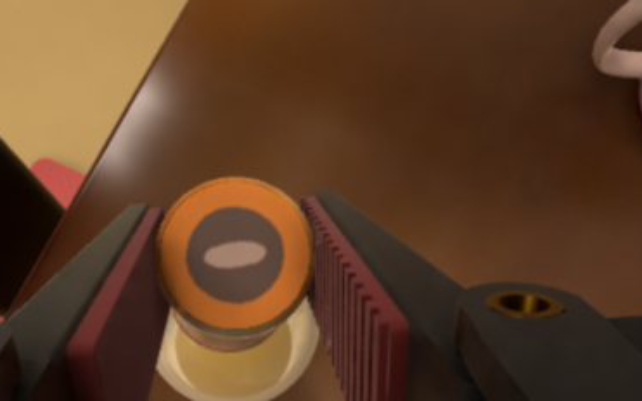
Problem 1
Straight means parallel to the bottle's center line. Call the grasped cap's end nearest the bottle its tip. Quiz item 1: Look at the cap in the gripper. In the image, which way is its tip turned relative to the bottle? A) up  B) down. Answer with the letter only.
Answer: A

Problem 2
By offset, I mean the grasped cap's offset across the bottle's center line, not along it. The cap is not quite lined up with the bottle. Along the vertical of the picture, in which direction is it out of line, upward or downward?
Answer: Downward

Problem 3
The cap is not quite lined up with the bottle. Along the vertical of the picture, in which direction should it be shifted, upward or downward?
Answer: Upward

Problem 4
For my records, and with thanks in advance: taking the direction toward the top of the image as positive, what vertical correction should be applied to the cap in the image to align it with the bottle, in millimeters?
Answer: +2 mm

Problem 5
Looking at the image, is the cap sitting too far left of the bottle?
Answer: No

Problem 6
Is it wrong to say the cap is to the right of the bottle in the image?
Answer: No

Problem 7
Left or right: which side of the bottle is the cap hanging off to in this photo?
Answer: right
